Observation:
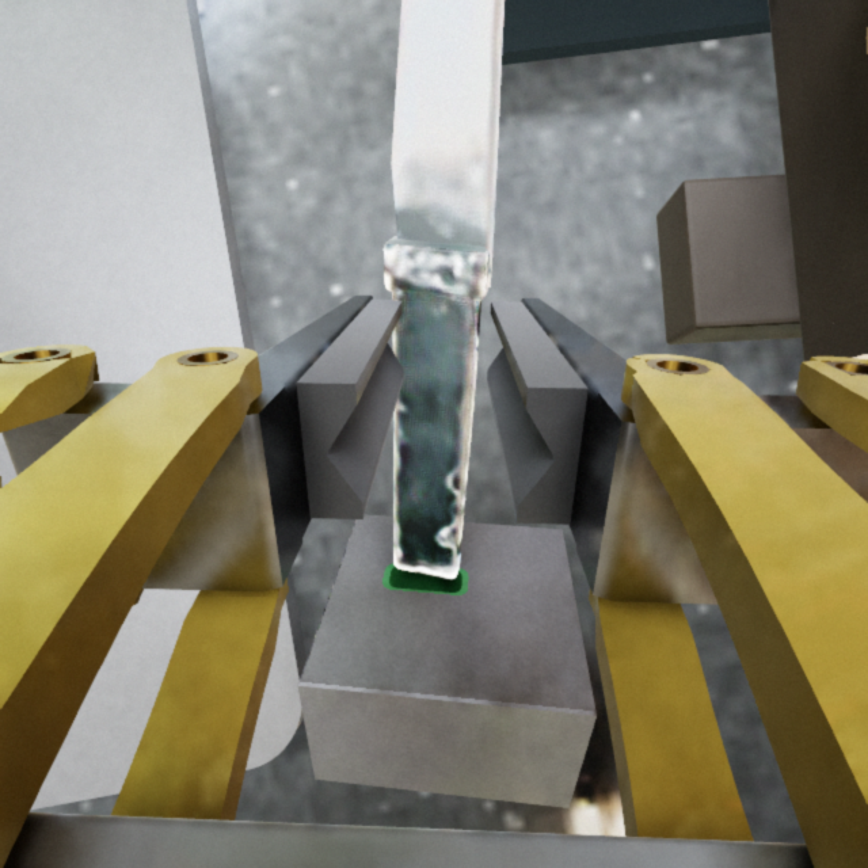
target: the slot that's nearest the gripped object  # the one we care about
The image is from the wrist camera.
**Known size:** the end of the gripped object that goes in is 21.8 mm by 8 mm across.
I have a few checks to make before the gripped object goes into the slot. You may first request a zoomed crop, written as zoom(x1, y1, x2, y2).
zoom(310, 400, 580, 670)
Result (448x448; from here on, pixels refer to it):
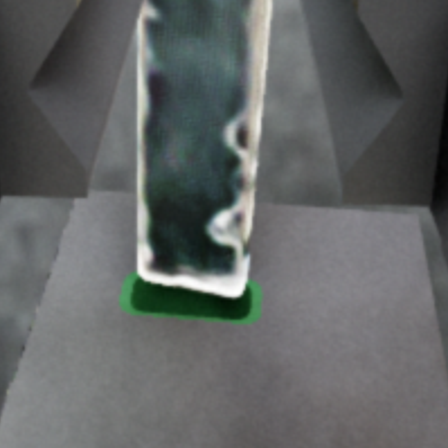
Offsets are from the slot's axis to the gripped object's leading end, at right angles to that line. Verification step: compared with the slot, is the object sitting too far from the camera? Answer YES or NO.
YES
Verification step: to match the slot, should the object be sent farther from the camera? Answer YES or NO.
NO
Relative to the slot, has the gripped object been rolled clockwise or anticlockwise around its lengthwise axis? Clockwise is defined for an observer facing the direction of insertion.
clockwise
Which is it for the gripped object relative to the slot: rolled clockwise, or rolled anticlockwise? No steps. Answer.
clockwise
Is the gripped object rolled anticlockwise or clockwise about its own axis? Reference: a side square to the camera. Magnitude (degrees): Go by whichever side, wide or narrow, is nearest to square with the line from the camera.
clockwise, 12 degrees
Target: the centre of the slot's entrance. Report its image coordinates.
[191, 296]
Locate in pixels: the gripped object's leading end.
[192, 280]
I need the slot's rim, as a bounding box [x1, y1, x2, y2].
[131, 274, 251, 319]
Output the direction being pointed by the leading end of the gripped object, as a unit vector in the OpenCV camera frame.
[-0.03, 0.87, 0.49]
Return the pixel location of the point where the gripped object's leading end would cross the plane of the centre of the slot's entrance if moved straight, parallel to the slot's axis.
[192, 288]
